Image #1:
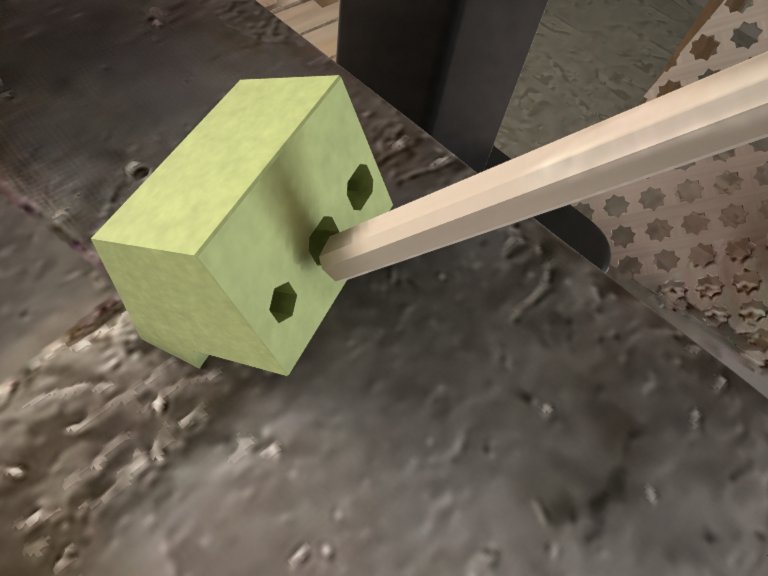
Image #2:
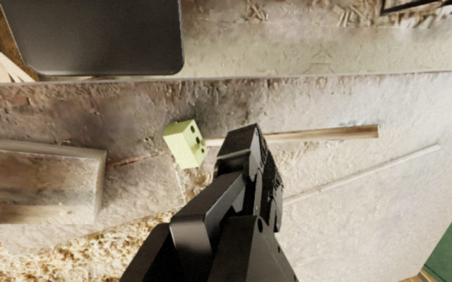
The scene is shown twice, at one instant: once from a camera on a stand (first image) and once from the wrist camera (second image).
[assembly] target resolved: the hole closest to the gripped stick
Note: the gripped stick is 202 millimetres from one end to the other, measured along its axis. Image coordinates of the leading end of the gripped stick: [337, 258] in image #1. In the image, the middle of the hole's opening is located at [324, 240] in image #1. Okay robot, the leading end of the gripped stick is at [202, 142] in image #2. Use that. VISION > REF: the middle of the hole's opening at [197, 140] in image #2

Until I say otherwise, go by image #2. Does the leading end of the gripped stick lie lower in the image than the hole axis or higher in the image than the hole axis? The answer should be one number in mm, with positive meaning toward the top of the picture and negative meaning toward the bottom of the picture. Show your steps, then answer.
Leading end at [202, 142], hole at [197, 140]
Gap along the axis ≈ 6.5 mm
Pushed straight in, it lands at [199, 143]
Its miss has a component of 2.9 px toward the bottom of the picture
Scale that way ≈ 0.67 px/mm
Offset = 2.9 / 0.67 = 4.3 mm
Final answer: -4.3
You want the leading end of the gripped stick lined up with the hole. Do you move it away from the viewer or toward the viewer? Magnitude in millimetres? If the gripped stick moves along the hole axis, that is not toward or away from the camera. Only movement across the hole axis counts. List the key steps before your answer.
Image #2: leading end at [202, 142], hole at [197, 140]
Image #1: leading end at [337, 258], hole at [324, 240]
Let g be the gap along the axis, d the offset away from image #2's camera, and s the offset downward in image #2
s ≈ 4.4 mm
In image #2 it looks 6.7 mm out along the axis: 0.87 g + 0.49 d = 6.7
In image #1 it looks 3.6 mm across the axis (down is positive): 0.92 d + 0.38 s = 3.6
Solving: g = 6.5 mm, d = 2.1 mm
Final answer: toward, 2.1 mm
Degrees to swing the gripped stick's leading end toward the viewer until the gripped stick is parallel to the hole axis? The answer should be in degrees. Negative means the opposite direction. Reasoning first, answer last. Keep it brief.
If it were straight, the gripped stick would be seen about 62° from end-on
It's seen about 39° from end-on
Its back end leans 62 - 39 = 23° toward the viewer, so its leading end points away from the viewer
Final answer: 23
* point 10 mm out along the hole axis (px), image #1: [359, 245]
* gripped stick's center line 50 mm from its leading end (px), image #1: [526, 186]
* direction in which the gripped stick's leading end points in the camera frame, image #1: [-0.71, 0.22, 0.67]
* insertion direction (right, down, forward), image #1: [-0.85, -0.14, 0.51]
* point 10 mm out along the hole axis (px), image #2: [203, 139]
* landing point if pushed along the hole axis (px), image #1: [314, 255]
